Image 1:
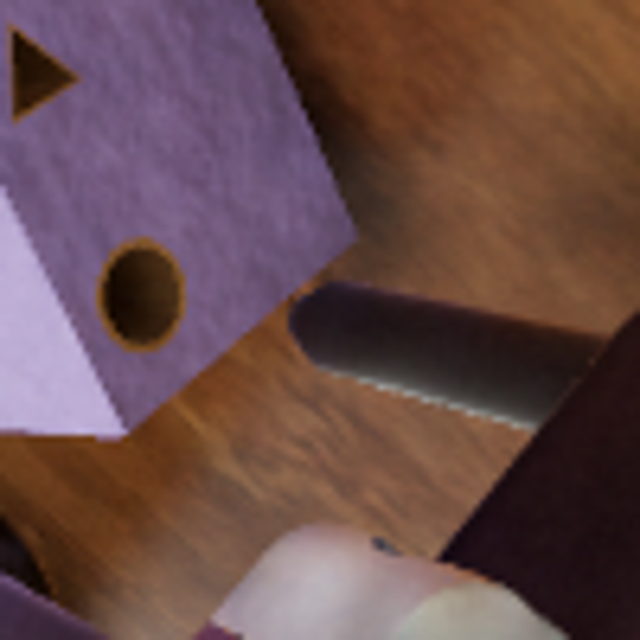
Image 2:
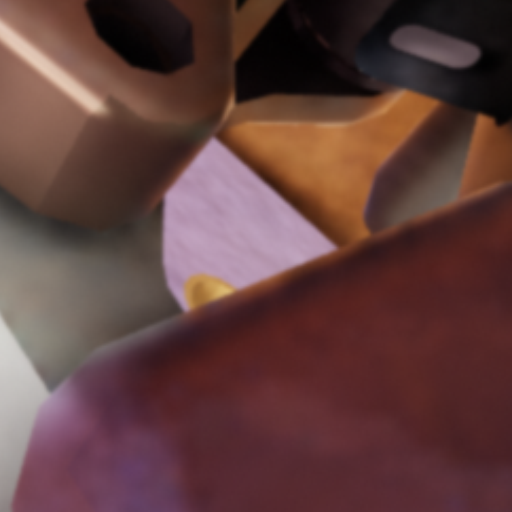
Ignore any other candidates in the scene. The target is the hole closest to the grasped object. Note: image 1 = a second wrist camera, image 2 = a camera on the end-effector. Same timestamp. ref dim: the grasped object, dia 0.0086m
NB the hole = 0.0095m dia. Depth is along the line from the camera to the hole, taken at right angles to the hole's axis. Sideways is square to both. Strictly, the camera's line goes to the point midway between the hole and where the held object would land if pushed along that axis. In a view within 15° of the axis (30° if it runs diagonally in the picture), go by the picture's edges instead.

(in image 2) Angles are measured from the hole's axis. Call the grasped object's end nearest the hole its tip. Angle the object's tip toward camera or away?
toward

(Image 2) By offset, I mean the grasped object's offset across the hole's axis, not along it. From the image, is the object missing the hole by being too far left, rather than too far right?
No

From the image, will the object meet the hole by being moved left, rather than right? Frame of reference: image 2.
Yes

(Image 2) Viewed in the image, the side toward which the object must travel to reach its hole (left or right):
Left

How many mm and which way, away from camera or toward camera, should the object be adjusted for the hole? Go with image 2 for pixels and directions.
4.6 mm toward the camera.

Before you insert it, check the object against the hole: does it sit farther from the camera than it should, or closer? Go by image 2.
Farther

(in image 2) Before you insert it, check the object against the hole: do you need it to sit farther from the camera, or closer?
Closer
